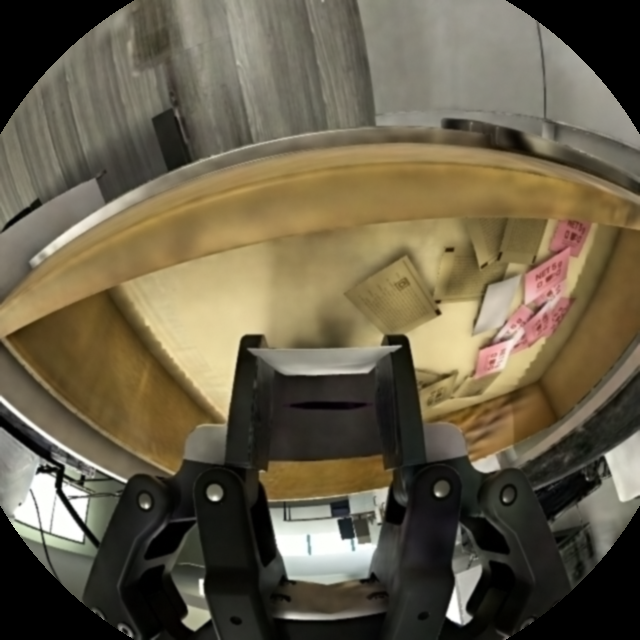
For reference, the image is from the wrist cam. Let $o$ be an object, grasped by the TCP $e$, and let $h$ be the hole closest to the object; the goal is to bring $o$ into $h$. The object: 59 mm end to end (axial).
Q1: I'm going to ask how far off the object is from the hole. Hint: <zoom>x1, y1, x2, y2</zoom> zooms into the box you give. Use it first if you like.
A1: <zoom>220, 220, 450, 450</zoom>
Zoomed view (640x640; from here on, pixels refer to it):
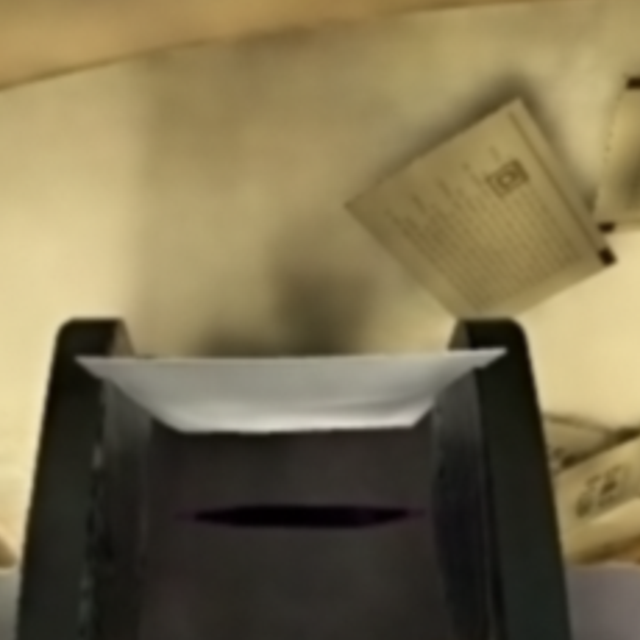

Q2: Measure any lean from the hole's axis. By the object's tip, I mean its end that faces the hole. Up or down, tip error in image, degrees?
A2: Up 9°

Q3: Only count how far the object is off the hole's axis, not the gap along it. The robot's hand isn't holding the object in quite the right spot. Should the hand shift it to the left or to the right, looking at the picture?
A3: It should shift it to the right.

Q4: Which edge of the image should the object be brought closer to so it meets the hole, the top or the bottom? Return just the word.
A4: bottom

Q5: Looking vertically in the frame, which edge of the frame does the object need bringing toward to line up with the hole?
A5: The bottom edge

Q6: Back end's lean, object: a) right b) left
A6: b

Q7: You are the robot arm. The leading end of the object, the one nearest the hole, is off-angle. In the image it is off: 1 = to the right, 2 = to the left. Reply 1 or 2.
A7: 1
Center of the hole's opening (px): (305, 516)
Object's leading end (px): (298, 429)
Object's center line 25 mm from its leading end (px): (294, 410)
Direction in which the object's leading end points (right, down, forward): [0.05, 0.31, 0.95]
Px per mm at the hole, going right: 5.5
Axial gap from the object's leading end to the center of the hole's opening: 10 mm
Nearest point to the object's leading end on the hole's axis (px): (321, 508)
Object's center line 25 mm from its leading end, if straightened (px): (343, 381)
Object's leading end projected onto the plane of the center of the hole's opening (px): (285, 443)
